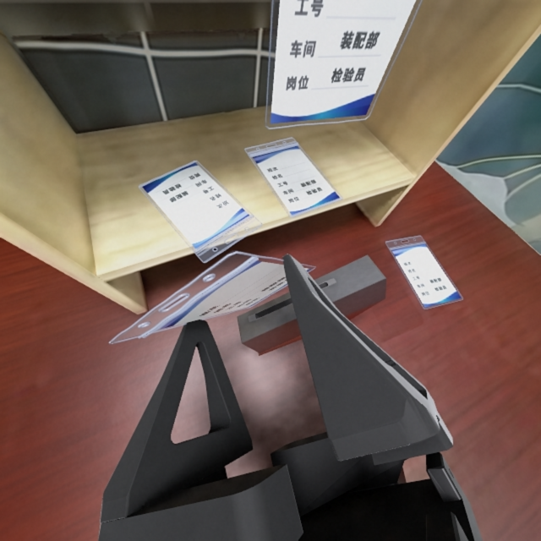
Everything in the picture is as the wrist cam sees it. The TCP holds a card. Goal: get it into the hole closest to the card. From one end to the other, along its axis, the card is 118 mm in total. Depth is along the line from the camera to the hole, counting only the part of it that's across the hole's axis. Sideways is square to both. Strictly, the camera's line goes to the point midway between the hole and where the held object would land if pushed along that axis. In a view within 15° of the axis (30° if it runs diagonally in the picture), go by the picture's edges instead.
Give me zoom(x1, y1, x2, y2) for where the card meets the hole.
zoom(90, 100, 390, 400)
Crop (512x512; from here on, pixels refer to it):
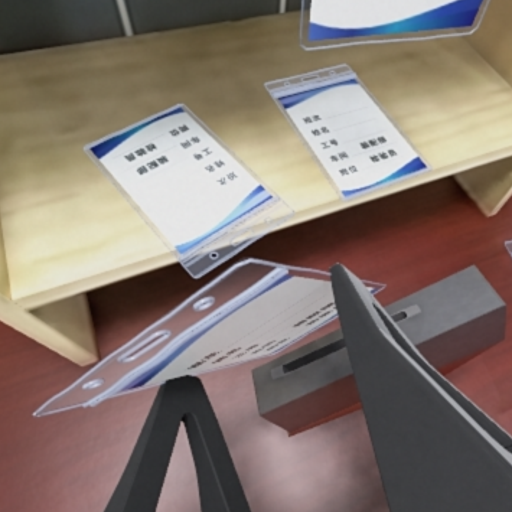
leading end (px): (327,322)
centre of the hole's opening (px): (342,343)
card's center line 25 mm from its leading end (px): (306,325)
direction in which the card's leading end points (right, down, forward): [0.41, 0.03, 0.91]
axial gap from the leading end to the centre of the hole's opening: 26.0 mm
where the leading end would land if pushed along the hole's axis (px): (343,343)
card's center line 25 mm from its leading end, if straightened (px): (307,296)
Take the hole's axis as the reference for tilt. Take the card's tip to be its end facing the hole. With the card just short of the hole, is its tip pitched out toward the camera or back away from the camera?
Back away from the camera
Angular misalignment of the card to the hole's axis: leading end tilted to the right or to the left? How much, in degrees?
19° right
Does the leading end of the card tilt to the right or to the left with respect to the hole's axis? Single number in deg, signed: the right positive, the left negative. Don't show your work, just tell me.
19
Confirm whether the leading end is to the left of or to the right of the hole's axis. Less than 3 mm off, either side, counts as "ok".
ok
